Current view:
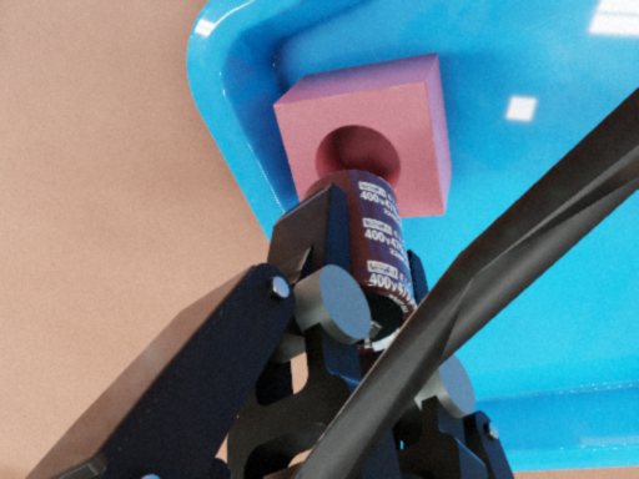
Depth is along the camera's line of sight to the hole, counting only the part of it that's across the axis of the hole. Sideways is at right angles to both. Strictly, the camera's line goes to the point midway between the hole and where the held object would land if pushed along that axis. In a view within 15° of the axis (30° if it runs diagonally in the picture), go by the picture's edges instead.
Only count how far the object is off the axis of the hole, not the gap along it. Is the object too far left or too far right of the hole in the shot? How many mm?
Right, 4 mm
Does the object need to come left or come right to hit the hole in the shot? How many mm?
Left, 4 mm
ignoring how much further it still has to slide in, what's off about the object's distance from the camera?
it's too close
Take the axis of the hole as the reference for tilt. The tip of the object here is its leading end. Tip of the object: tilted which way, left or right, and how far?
20° to the left
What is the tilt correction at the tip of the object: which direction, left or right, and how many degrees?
Right, 20°
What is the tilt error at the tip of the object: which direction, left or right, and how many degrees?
Left, 20°
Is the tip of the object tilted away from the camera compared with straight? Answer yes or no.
no
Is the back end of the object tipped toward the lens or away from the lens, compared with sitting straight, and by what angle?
Away from the lens, 6°
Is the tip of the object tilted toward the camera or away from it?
toward
